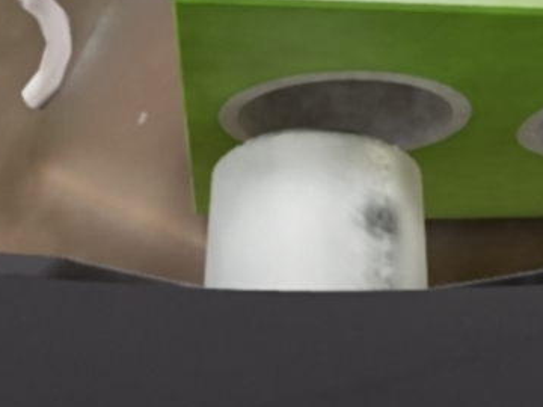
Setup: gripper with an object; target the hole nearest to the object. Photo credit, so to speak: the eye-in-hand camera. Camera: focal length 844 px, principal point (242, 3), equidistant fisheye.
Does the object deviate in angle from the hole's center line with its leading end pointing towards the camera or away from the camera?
away
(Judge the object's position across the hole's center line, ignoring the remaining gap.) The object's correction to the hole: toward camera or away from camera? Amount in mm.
Toward camera, 6 mm.
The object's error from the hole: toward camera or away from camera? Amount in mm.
Away from camera, 6 mm.
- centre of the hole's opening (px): (344, 120)
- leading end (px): (316, 173)
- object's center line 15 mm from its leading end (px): (316, 259)
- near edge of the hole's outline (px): (346, 79)
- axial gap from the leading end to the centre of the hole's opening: 7 mm
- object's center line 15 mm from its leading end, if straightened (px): (316, 263)
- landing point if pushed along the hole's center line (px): (316, 132)
